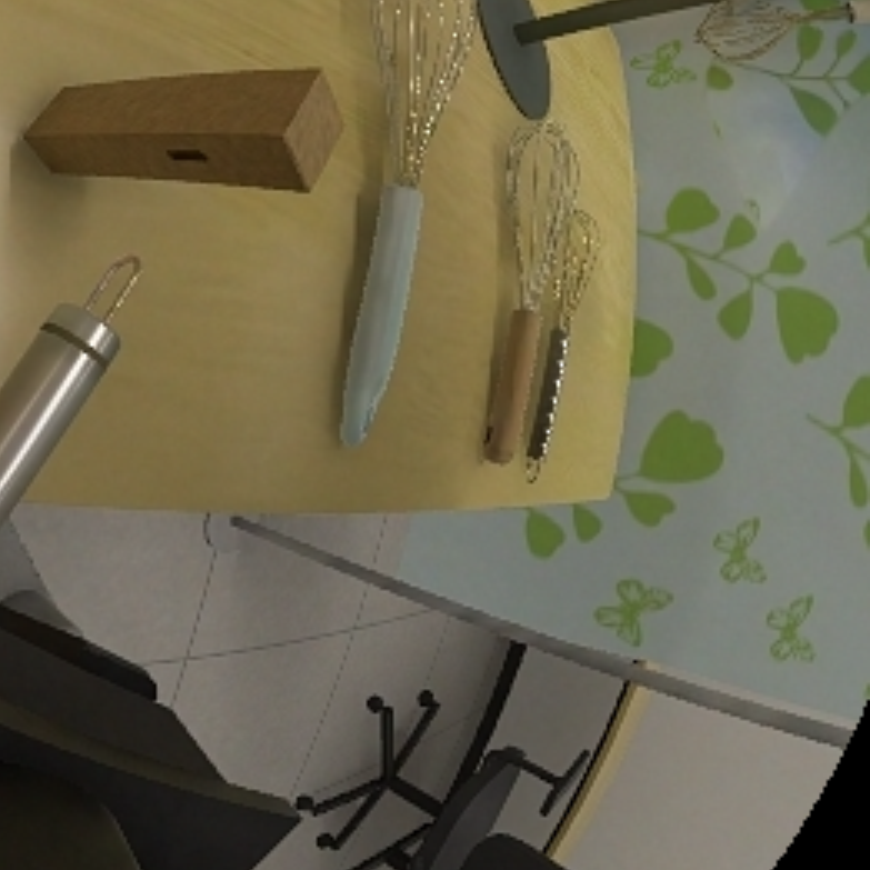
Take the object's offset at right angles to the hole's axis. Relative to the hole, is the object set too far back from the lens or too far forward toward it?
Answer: Too far back from the lens, 6 mm.
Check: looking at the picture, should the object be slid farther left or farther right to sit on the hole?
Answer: Farther left
